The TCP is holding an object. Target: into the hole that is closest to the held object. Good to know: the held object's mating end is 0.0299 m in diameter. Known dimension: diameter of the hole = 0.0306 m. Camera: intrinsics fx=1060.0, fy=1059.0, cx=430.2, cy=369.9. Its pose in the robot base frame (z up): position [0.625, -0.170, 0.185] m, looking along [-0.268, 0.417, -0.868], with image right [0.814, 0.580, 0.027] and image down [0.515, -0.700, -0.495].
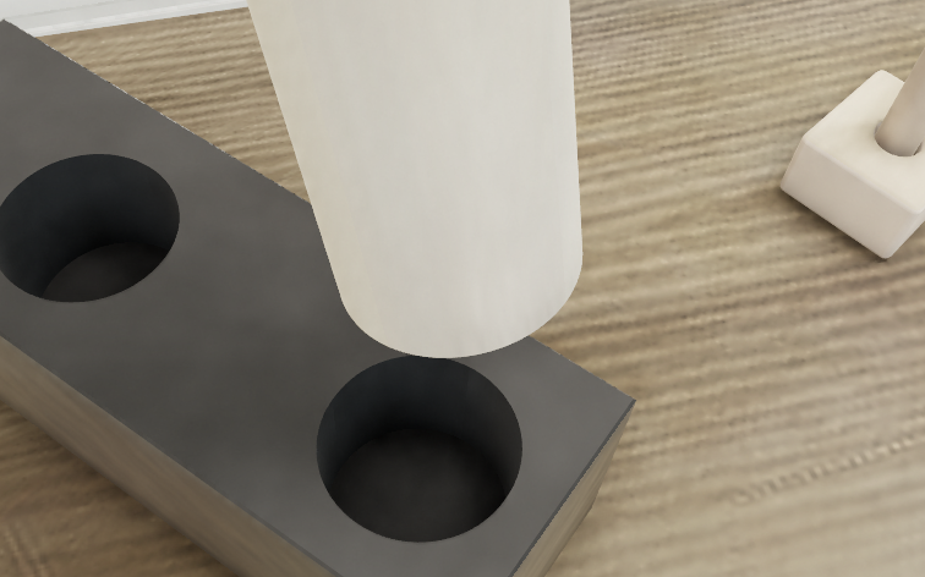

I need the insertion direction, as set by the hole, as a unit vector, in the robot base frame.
[0.00, 0.00, -1.00]
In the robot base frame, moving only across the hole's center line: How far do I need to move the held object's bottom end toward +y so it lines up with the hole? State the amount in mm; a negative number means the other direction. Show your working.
Move to the right ≈ -3.6 mm, along [0.85, 0.53, 0.00]
Move away from the viewer ≈ -6.5 mm, along [-0.53, 0.85, 0.00]
y: -3.6 × 0.53 + -6.5 × 0.85 = -7.4 mm
So: -7.4
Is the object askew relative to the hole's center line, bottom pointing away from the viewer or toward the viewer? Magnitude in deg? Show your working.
If it were straight, the object would be seen about 36° from end-on
It's seen about 44° from end-on
Its tail end leans 44 - 36 = 8° away from the viewer, so its bottom points toward the viewer
So: toward, 8°
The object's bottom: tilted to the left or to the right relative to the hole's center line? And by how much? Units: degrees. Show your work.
Bottom at (458, 261)
30 mm back along its center line: (416, 52)
If it were straight, that would be at (474, 78)
The difference has a component of 60.1 px to the left
At about 10.36 px/mm, that's 60.1 / 10.36 = 5.8 mm
Its tail end leans asin(5.8 / 30) = 11° that way, so its bottom points to the right
So: right, 11°
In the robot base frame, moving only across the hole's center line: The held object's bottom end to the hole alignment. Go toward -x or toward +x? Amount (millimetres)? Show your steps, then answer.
Move to the right ≈ -3.6 mm, along [0.85, 0.53, 0.00]
Move away from the viewer ≈ -6.5 mm, along [-0.53, 0.85, 0.00]
x: -3.6 × 0.85 + -6.5 × -0.53 = 0.4 mm
So: +x, 0.4 mm
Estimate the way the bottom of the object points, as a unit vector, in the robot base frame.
[0.23, 0.00, -0.97]
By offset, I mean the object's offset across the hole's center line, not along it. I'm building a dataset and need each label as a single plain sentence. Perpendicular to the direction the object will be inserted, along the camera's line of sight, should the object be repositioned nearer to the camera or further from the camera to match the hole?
It should be repositioned nearer to the camera.
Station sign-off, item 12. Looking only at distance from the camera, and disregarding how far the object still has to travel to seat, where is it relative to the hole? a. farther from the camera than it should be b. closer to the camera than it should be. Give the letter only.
a
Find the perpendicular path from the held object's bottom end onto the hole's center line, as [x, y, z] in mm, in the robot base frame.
[0.4, -7.4, 0.0]
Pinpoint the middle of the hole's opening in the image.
(419, 444)
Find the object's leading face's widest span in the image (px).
246 px
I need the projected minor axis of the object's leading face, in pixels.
178 px
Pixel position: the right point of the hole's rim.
(523, 451)
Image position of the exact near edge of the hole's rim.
(412, 542)
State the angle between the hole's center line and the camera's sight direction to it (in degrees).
26°
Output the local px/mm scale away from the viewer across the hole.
6.1
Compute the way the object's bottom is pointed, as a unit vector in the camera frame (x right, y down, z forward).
[0.16, 0.60, 0.78]
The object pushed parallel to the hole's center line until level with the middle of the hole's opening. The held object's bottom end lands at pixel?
(446, 407)
